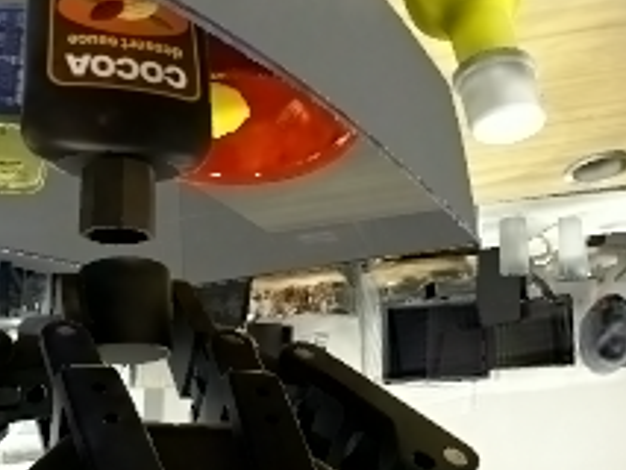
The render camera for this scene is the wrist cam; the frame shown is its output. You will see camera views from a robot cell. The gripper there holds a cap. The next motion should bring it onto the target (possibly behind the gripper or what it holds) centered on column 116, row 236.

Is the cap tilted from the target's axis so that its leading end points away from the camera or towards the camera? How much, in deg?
away, 11°
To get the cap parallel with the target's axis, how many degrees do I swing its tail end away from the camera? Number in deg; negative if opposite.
+11
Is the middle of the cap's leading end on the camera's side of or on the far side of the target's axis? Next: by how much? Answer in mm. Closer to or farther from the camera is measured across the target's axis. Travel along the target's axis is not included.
Unclear from this view: probably between 16 mm to the camera's side and 0 mm. I'd look again from closer, or from another side.
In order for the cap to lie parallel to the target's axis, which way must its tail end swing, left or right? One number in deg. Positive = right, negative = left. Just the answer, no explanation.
-2
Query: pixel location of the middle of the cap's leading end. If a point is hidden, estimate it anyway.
(123, 274)
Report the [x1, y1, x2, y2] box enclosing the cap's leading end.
[77, 255, 170, 291]
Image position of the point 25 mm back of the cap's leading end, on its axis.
(123, 351)
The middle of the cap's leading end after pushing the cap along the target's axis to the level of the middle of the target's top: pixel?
(124, 235)
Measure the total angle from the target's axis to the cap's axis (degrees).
11°
